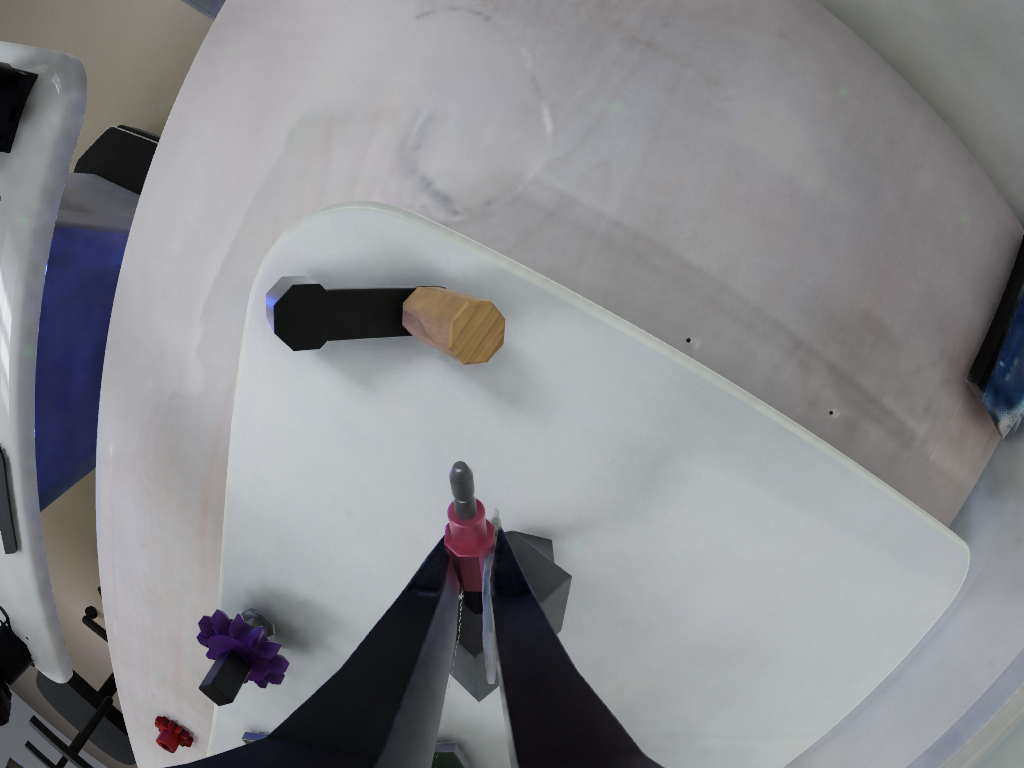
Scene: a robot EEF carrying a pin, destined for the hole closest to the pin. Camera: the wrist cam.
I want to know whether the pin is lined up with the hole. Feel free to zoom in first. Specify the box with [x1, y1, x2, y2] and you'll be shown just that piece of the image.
[330, 430, 610, 710]
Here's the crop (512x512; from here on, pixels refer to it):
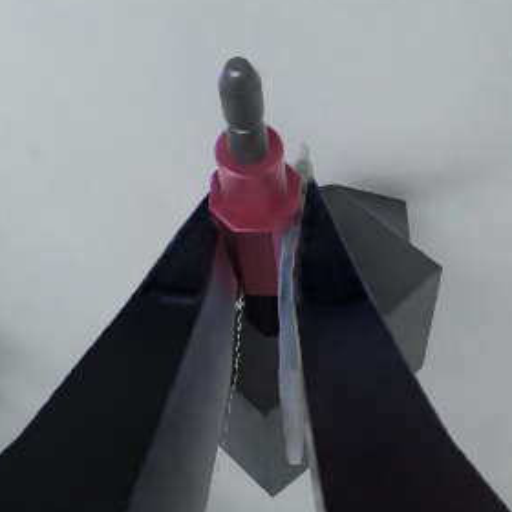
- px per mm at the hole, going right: 7.1
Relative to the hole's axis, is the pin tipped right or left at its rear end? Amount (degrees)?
2° left
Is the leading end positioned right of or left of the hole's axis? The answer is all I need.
left
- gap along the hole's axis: 14.0 mm
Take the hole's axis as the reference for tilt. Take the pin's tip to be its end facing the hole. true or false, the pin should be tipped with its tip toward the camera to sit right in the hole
true
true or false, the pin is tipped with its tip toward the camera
false
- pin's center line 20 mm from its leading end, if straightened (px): (258, 159)
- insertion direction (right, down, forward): [-0.02, 0.84, 0.54]
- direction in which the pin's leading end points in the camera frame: [0.00, 0.72, 0.70]
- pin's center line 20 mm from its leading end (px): (254, 188)
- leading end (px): (265, 260)
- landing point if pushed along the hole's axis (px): (269, 316)
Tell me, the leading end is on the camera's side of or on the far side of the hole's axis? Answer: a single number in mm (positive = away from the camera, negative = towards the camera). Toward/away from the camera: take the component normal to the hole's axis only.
-2.6
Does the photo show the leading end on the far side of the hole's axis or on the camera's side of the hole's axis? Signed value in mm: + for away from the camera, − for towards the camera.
-2.6
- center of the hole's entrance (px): (284, 300)
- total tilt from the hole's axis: 11°
